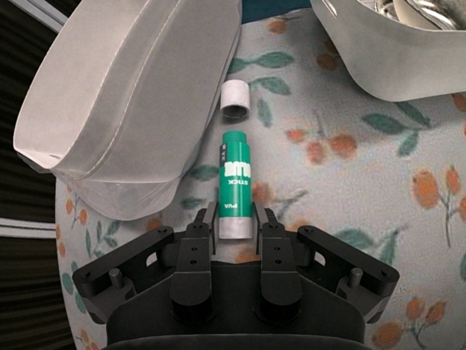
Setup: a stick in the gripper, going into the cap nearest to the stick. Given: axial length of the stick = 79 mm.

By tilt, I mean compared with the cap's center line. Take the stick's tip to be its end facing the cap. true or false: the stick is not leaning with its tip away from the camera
false

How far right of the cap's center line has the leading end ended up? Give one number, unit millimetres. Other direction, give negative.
-0.1

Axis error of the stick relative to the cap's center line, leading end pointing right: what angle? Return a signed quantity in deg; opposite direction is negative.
-1

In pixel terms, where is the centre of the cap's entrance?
(235, 111)

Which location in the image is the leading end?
(234, 135)

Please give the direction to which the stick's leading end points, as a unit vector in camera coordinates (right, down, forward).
[-0.01, -0.96, 0.27]

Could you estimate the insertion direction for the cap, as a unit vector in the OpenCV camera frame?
[0.02, -0.98, 0.19]

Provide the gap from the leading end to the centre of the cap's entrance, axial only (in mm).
20.8 mm

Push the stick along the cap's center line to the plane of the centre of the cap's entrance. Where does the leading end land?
(234, 112)
